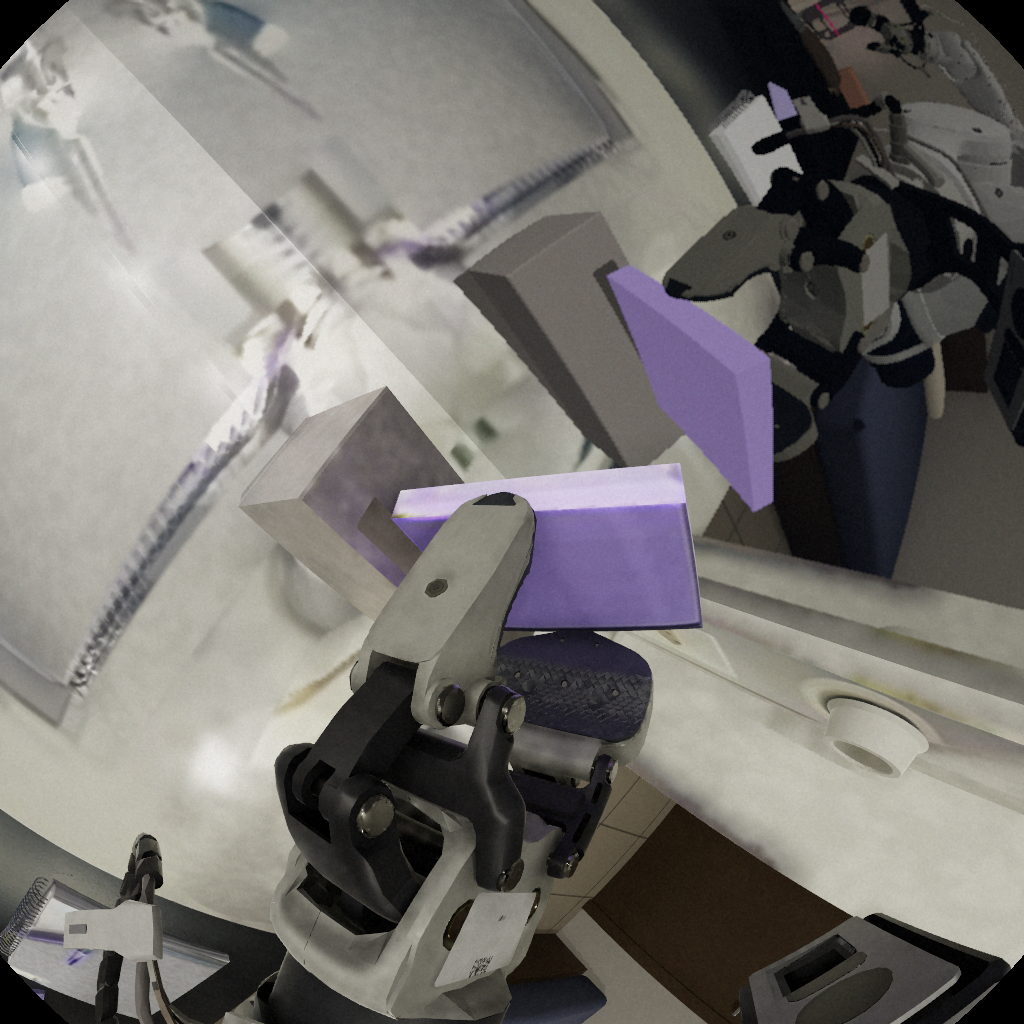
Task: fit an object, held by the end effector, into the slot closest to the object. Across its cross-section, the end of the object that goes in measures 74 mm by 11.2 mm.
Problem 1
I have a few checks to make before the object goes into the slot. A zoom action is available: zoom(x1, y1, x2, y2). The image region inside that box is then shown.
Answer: zoom(220, 230, 740, 750)
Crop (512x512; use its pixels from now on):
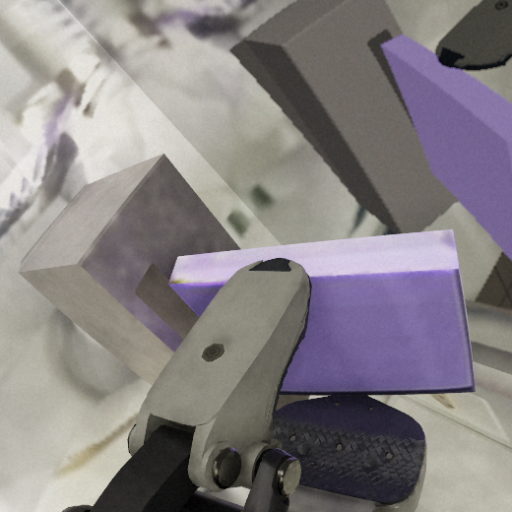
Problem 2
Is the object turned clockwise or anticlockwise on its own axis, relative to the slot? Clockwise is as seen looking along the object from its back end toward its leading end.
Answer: anticlockwise
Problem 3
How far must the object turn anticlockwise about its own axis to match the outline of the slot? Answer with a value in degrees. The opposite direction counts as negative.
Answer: -3
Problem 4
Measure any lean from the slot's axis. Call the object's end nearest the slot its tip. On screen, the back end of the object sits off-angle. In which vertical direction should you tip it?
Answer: Down
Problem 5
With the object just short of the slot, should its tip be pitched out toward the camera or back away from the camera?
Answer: Back away from the camera
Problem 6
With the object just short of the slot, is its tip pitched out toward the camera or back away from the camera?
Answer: Out toward the camera
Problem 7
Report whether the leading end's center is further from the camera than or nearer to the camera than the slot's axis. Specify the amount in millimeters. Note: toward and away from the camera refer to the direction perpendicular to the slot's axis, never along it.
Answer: further, 0.5 mm
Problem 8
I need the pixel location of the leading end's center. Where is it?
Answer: (230,336)
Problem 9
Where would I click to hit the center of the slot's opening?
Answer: (212,344)
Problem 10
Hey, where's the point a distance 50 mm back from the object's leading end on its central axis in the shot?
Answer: (372,331)
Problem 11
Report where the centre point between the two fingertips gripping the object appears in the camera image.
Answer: (334,328)
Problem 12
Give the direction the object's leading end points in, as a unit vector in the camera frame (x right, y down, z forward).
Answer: [-0.90, 0.08, 0.43]
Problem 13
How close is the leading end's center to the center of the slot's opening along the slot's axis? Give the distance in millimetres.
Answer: 8.5 mm
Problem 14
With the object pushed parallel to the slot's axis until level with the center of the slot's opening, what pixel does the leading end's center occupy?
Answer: (214,335)
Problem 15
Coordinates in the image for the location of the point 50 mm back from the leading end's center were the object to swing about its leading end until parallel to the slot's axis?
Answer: (359,344)
